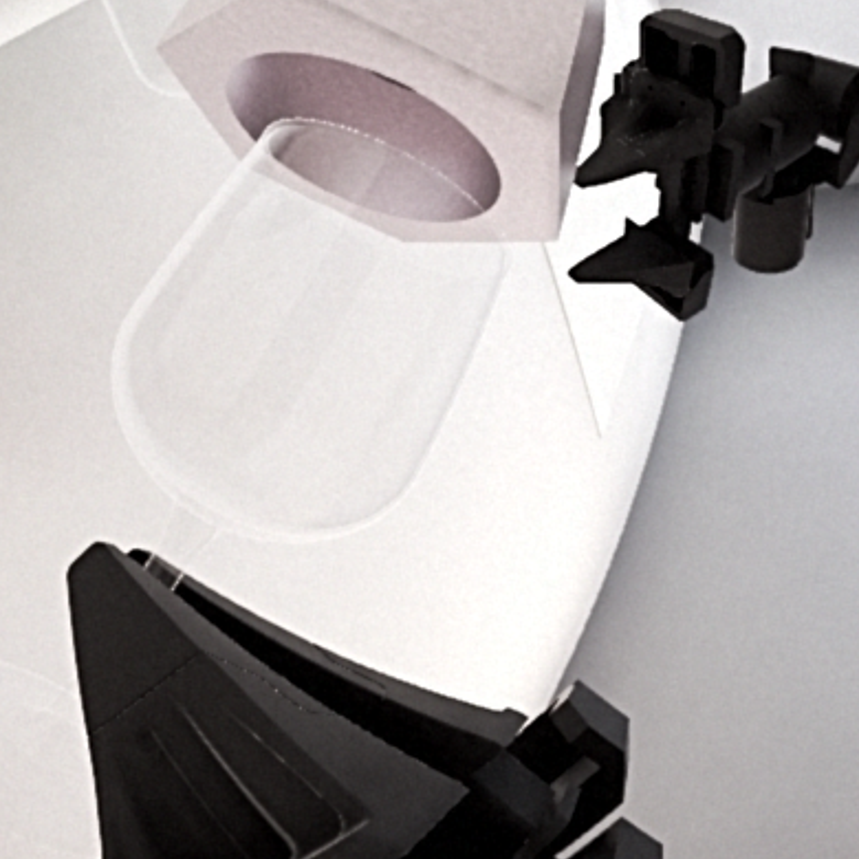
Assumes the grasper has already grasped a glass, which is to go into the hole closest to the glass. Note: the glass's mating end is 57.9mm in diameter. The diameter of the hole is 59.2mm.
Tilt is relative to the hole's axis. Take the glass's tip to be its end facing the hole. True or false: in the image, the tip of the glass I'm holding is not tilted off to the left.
True
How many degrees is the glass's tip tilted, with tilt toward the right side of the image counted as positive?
7°
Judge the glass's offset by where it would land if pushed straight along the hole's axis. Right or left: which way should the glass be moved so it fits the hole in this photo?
left
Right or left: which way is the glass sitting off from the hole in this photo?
right
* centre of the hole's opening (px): [357, 149]
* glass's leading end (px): [383, 206]
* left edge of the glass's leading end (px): [264, 138]
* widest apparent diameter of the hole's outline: 296 px
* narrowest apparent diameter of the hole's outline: 129 px
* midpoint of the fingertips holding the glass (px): [112, 554]
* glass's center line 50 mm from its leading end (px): [248, 434]
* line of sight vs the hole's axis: 65°
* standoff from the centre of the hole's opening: 9 mm
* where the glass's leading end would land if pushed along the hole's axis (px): [400, 167]
